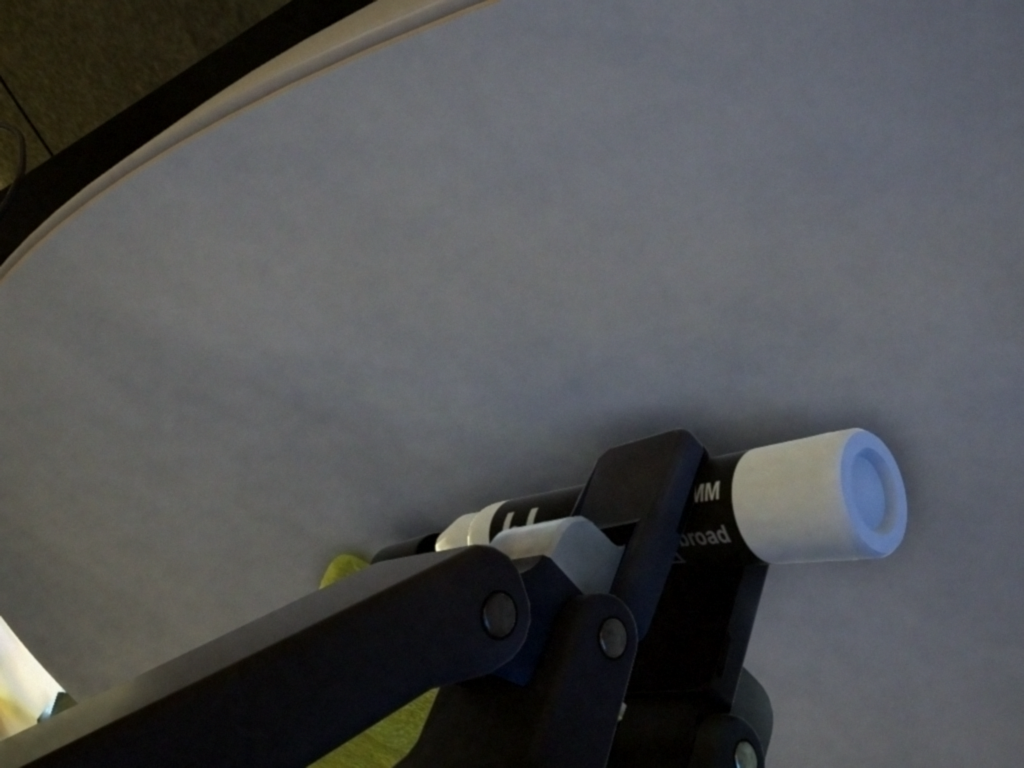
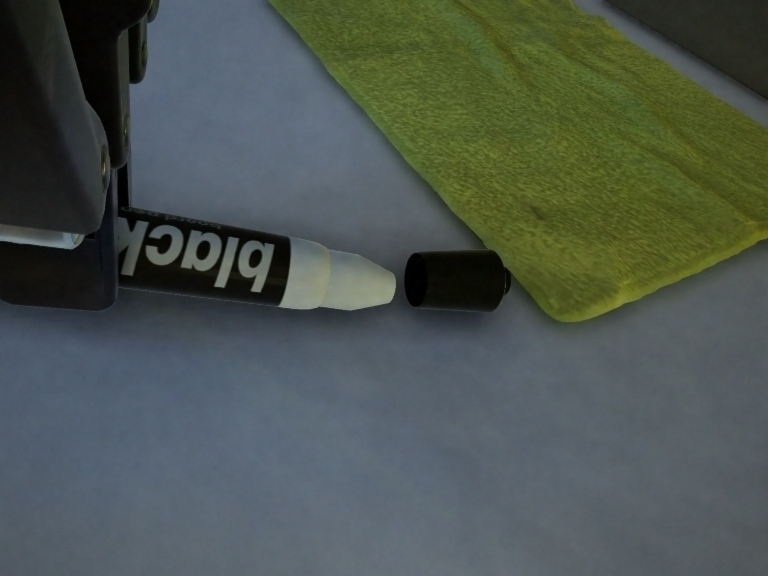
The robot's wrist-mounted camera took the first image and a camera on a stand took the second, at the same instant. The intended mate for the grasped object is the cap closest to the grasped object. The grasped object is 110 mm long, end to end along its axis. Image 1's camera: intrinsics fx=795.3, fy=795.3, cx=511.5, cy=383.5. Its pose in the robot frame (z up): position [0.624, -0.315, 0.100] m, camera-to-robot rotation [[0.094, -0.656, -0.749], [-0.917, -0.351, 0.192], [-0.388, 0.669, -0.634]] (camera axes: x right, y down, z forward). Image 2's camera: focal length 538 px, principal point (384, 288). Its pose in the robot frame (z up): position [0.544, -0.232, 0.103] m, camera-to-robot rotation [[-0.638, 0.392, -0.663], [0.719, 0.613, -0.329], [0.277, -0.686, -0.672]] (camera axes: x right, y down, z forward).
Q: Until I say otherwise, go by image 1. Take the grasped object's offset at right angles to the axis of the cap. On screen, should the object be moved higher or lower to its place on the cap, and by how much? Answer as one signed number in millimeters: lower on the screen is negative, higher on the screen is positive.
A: -2 mm
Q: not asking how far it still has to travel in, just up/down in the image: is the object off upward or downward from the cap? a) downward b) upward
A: b
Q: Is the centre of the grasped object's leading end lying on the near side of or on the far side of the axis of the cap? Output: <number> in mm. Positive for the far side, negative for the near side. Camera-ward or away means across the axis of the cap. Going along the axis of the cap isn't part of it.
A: -2
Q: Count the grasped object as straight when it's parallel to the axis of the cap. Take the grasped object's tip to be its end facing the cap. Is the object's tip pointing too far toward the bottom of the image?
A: No
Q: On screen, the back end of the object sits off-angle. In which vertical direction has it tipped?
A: Down
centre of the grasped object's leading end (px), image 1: (449, 547)
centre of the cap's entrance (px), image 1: (439, 561)
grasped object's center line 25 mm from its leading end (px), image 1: (510, 539)
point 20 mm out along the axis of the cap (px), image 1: (483, 545)
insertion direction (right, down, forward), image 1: [-0.58, 0.36, 0.73]
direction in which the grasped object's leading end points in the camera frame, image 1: [-0.61, 0.23, 0.76]
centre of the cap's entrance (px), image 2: (416, 279)
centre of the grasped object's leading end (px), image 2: (389, 287)
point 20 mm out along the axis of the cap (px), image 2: (345, 278)
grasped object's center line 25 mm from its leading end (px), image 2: (296, 273)
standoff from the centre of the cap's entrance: 9 mm
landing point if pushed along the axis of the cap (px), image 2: (419, 288)
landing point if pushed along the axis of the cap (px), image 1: (431, 554)
